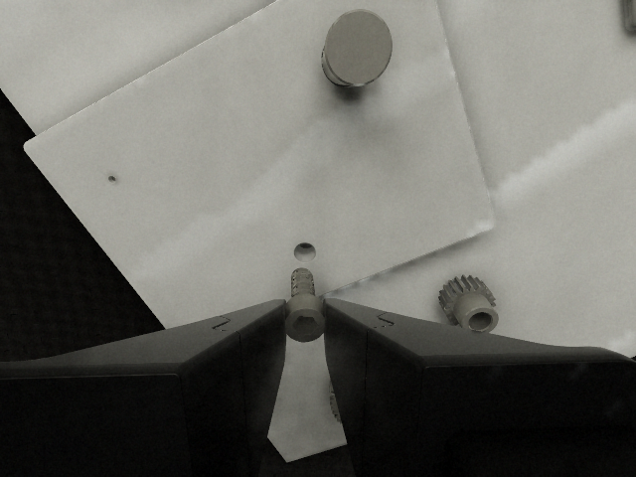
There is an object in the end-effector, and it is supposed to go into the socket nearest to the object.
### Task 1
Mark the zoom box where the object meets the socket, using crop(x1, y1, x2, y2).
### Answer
crop(230, 210, 370, 350)
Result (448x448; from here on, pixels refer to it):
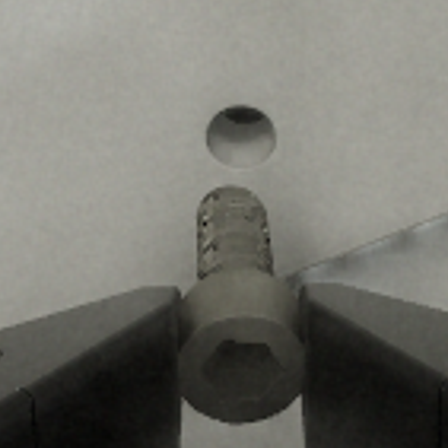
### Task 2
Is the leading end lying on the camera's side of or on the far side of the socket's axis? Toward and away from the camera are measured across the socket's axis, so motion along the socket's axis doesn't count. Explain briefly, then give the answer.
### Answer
Leading end at (231, 216), socket at (241, 138)
Gap along the axis ≈ 16.6 mm
Pushed straight in, it lands at (236, 150)
Its miss has a component of 12.4 px away from the camera
Scale that way ≈ 6.87 px/mm
Offset = 12.4 / 6.87 = 1.8 mm
Final answer: far side
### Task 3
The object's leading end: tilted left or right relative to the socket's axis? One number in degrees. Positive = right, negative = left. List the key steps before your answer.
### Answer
Leading end at (231, 216)
20 mm back along its center line: (238, 318)
If it were straight, that would be at (223, 317)
The difference has a component of 15.2 px right
At about 9.98 px/mm, that's 15.2 / 9.98 = 1.5 mm
Its rear end leans asin(1.5 / 20) = 4° that way, so its leading end points left
Final answer: -4
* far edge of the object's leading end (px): (229, 246)
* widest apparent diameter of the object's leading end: 70 px
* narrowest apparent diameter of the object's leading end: 60 px
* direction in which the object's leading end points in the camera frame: [-0.08, -0.41, 0.91]
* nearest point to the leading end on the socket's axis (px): (236, 202)
